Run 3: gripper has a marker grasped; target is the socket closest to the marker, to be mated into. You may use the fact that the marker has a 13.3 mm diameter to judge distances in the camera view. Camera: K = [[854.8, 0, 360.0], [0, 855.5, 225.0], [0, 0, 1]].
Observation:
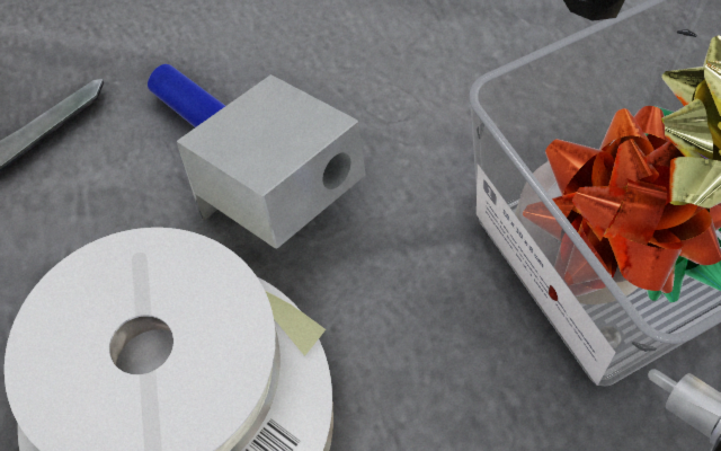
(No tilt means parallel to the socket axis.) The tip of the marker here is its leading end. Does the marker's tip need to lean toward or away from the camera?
It needs to lean toward the camera.

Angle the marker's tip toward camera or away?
toward

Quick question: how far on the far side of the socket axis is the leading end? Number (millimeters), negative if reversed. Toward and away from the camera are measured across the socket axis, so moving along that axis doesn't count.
-3

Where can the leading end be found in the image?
(649, 371)

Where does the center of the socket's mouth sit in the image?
(336, 171)

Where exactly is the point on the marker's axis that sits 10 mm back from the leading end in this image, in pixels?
(682, 393)

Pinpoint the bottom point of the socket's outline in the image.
(326, 188)

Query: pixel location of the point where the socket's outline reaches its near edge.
(326, 165)

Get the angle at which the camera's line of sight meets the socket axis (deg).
55

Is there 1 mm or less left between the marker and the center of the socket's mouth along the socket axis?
No

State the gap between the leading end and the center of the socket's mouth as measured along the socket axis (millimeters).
123

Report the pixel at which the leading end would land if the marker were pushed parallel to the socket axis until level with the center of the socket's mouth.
(326, 180)
